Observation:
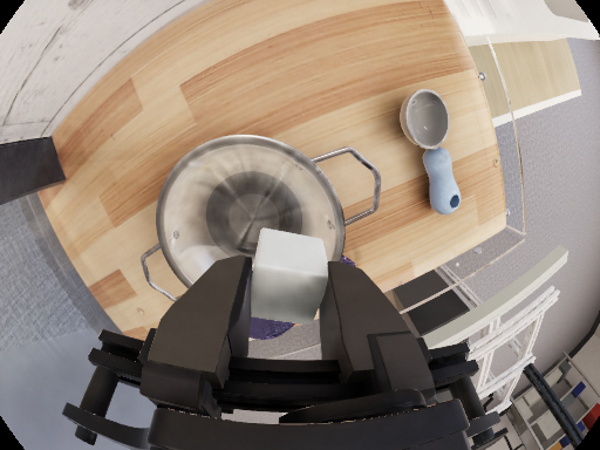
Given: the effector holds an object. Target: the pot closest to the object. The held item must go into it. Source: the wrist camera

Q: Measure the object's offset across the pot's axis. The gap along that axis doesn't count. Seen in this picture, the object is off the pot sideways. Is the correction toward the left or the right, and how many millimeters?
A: Toward the left, 20.1 mm
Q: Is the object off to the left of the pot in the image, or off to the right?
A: It's off to the right.
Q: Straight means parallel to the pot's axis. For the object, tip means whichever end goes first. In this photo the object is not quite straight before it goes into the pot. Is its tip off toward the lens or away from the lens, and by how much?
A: Toward the lens, 7.1°
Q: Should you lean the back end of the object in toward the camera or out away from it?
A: toward
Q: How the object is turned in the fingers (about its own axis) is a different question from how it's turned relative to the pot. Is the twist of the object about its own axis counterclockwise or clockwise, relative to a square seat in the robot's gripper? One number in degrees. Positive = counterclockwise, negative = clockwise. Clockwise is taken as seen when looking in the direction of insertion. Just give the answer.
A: -8.0
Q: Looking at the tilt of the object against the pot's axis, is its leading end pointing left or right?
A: left
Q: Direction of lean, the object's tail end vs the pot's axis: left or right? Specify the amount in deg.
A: right, 3.1 deg
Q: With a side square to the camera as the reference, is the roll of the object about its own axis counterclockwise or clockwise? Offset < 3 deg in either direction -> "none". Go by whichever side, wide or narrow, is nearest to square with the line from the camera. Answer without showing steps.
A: clockwise
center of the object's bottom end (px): (286, 257)
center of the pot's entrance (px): (244, 237)
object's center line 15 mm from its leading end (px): (286, 281)
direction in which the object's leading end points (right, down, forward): [-0.04, -0.47, 0.88]
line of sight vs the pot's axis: 25.6 deg
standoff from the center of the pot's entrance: 19.9 mm
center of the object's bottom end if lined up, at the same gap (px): (235, 256)
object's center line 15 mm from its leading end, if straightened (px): (285, 277)
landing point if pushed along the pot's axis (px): (287, 238)
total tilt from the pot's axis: 7.8 deg
